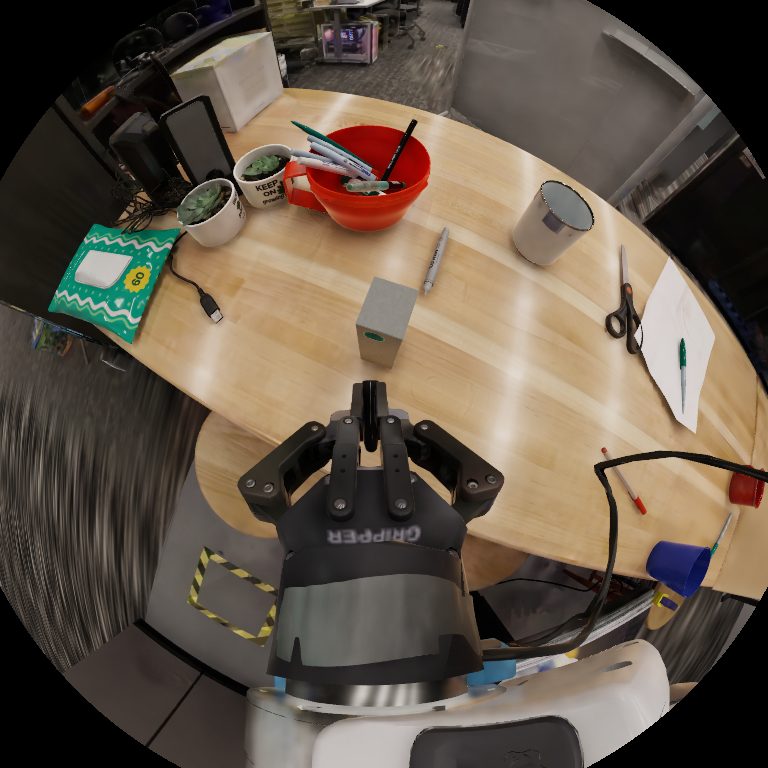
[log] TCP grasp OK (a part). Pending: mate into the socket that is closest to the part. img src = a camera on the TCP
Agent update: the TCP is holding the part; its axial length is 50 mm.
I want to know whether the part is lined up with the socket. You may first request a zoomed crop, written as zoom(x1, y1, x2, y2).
zoom(300, 290, 480, 470)
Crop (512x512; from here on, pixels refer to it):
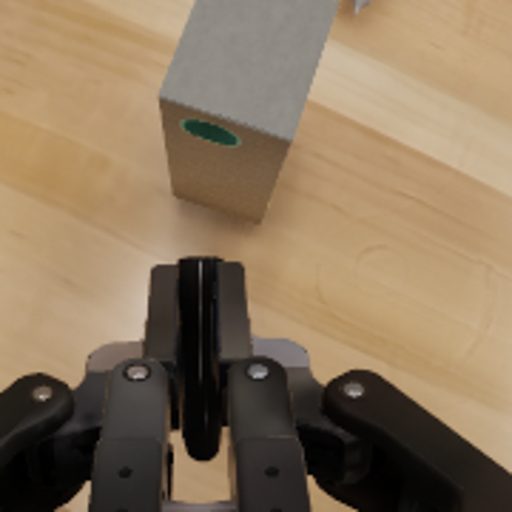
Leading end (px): (199, 258)
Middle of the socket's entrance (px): (209, 132)
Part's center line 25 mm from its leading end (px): (201, 359)
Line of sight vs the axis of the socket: 74°
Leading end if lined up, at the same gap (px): (168, 247)
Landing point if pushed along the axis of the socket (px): (240, 144)
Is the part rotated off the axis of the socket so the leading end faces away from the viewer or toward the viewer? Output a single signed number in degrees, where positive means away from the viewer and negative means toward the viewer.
-1
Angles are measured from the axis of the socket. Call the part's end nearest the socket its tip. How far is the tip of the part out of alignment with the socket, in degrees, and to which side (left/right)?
20 degrees, left
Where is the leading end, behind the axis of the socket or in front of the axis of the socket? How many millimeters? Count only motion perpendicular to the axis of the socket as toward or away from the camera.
Unclear from this view: probably between 4.0 mm in front and 7.0 mm behind. I'd look again from closer, or from another side.
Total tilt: 20°
